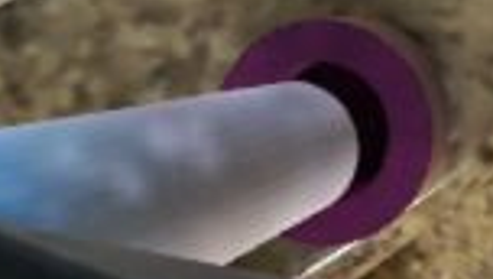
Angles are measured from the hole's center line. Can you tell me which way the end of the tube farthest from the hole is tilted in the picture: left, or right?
Left

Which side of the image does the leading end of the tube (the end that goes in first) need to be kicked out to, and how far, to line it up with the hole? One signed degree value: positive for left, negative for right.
4°

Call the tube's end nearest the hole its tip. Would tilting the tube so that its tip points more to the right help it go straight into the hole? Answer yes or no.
no
